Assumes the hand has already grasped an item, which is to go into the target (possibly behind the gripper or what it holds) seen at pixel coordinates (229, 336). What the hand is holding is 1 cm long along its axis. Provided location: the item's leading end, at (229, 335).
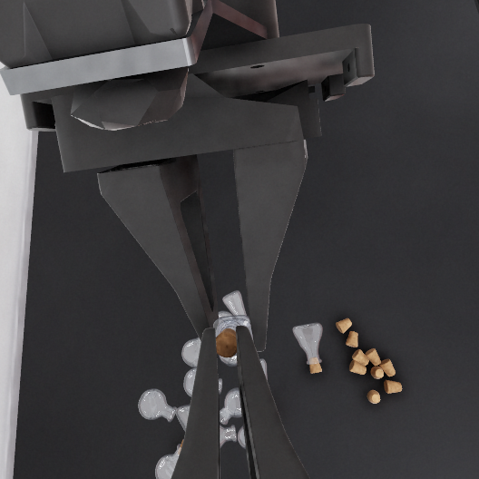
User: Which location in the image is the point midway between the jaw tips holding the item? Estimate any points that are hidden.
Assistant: (225, 333)
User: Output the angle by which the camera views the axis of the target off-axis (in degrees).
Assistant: 8 degrees
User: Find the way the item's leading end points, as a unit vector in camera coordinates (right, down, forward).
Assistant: [0.16, -0.06, 0.99]
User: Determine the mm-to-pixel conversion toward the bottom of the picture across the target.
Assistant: 3.1
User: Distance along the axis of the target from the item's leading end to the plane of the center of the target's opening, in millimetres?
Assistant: Can't tell exactly when looking along the axis: probably 1 to 17 mm. A side view would settle it.
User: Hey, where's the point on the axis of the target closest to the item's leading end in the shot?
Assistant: (227, 336)
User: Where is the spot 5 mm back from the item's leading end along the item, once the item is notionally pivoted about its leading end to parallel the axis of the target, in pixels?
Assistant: (227, 335)
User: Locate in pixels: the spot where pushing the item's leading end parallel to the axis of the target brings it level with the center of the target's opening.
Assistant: (231, 335)
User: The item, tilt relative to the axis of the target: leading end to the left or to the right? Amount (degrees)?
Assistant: 0 degrees
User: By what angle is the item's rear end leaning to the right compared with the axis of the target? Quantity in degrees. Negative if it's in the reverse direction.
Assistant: 0
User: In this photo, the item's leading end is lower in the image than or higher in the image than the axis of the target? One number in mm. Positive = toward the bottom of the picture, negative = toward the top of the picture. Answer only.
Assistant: -0.3
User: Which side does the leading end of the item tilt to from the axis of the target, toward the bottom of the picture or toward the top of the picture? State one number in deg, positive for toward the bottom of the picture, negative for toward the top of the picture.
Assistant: -21
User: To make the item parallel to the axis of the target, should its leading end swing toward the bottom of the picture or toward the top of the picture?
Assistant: down
